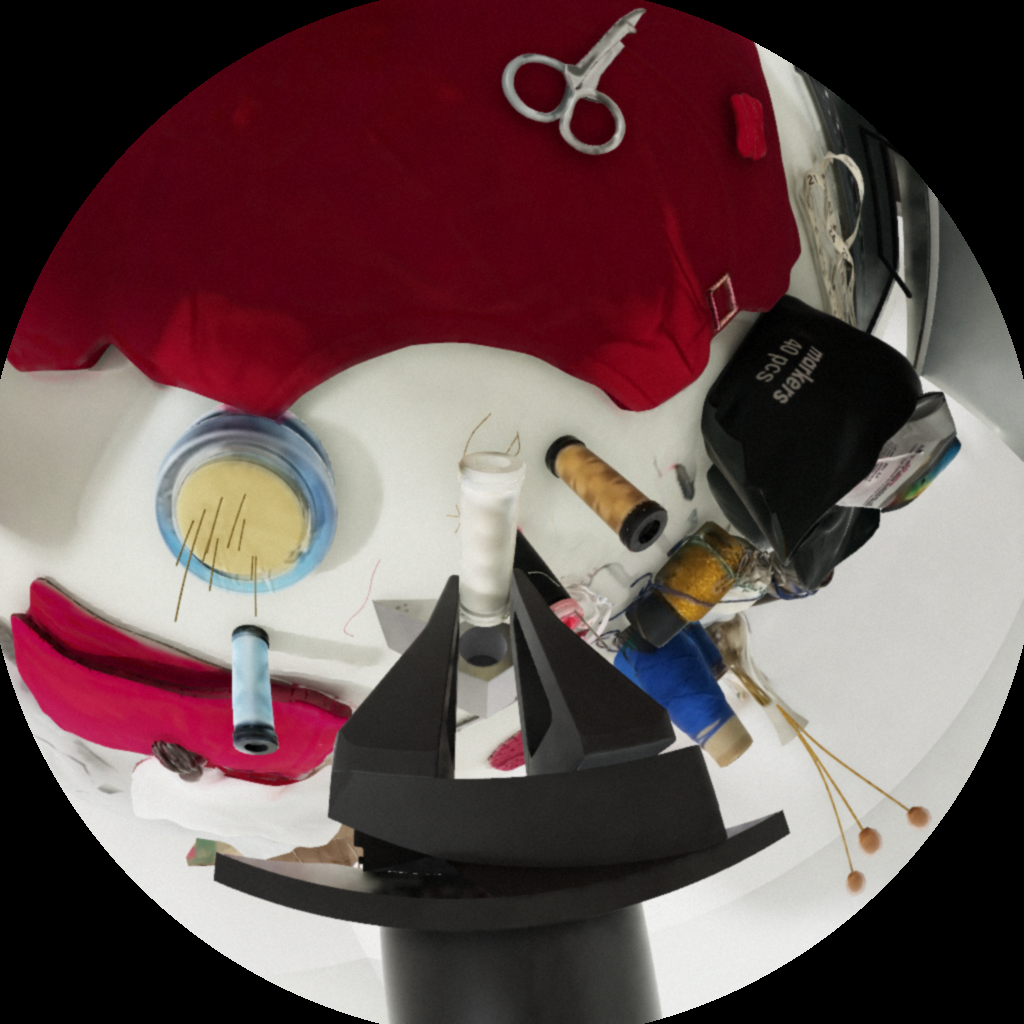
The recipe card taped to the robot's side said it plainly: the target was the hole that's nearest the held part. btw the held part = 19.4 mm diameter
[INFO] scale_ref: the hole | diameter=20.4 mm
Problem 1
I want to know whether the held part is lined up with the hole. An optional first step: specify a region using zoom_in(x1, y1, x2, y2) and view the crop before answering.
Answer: zoom_in(290, 330, 620, 660)
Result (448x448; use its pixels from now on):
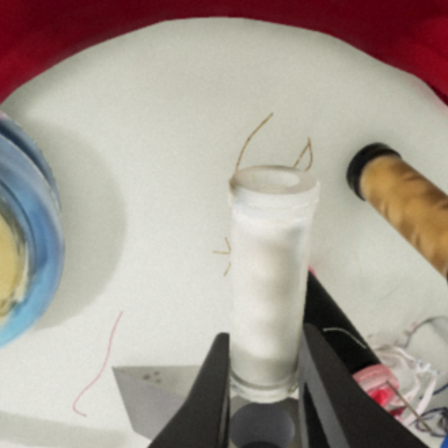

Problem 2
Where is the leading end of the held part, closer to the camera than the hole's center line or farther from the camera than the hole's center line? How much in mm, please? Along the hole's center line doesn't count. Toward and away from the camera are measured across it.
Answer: Farther, 0.2 mm

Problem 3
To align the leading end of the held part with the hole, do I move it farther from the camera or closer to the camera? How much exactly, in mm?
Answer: Closer, 0.2 mm

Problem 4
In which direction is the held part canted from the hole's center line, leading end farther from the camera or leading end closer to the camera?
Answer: Closer

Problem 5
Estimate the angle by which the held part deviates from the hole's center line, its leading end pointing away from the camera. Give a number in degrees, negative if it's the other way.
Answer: -9

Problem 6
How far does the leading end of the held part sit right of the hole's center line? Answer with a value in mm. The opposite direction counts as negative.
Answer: 0.3

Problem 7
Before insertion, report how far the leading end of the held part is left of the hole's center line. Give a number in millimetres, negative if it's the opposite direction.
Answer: -0.3

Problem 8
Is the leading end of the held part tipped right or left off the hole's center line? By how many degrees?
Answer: Left, 1 degree
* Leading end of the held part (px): (263, 379)
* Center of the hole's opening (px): (261, 428)
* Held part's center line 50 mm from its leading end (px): (272, 209)
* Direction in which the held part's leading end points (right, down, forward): [-0.08, 0.88, 0.47]
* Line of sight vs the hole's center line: 32 degrees
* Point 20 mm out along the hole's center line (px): (262, 391)
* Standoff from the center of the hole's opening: 25.4 mm
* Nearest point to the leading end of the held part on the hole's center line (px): (262, 379)
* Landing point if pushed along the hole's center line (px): (262, 427)
